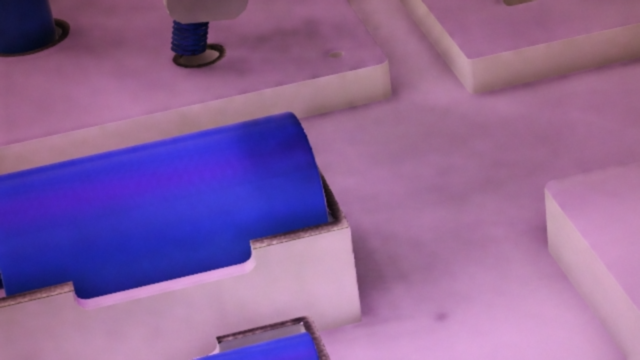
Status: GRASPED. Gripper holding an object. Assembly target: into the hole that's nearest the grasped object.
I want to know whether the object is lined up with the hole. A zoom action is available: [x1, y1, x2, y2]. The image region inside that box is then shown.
[150, 0, 250, 100]
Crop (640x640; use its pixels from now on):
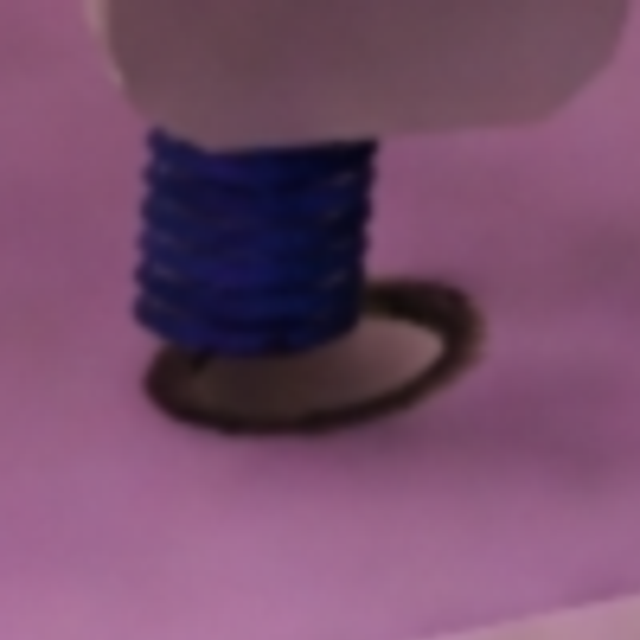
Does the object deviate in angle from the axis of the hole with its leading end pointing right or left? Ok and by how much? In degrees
left, 14°
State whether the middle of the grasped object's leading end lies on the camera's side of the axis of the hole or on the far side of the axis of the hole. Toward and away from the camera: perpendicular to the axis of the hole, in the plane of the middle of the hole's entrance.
camera's side
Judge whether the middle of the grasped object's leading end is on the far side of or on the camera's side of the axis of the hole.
camera's side
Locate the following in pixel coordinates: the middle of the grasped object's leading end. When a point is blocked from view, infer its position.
[247, 316]
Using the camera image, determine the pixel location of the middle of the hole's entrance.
[316, 355]
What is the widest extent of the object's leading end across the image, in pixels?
230 px
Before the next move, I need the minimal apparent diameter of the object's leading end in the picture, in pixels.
89 px
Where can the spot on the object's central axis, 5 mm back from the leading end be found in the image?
[258, 186]
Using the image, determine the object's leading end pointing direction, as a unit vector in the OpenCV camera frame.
[-0.11, 0.89, 0.45]
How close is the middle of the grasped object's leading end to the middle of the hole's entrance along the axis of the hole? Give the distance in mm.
3.6 mm
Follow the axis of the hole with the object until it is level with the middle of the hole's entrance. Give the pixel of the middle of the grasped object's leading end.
[262, 406]
